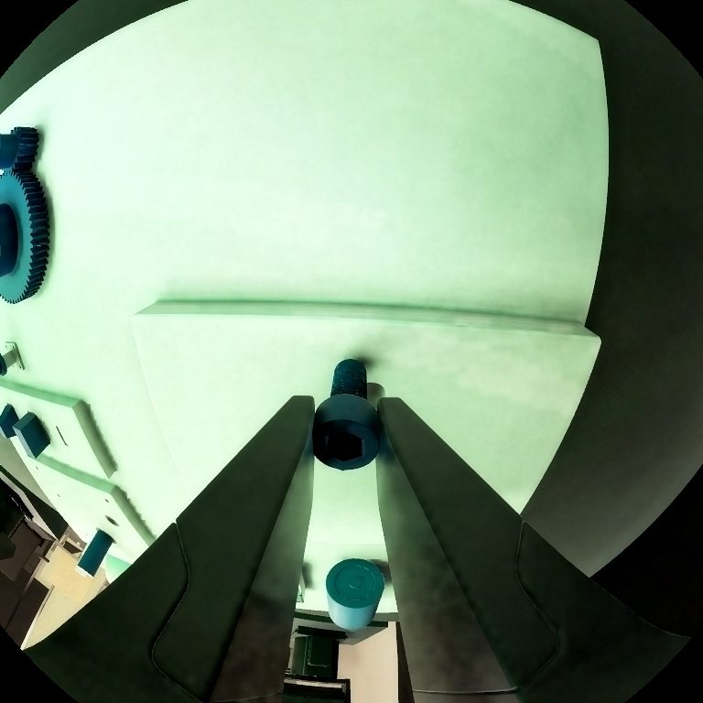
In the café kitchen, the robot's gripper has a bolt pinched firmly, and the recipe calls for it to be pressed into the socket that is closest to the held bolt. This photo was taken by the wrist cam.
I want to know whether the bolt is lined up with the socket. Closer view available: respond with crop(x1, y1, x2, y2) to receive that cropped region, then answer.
crop(240, 270, 450, 480)
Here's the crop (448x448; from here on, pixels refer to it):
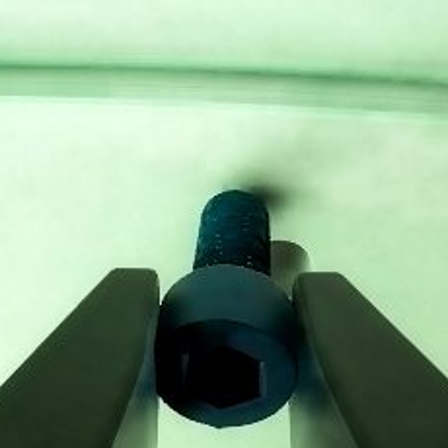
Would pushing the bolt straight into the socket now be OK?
Not yet. Move the bolt 5.5 mm right and 9.6 mm farther from the camera. Then push it straight in.
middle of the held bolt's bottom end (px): (235, 218)
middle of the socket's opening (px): (278, 270)
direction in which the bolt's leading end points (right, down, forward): [0.04, -0.43, 0.90]
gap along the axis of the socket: 3.0 mm
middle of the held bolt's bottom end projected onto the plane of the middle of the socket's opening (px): (236, 206)
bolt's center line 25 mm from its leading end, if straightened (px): (226, 354)
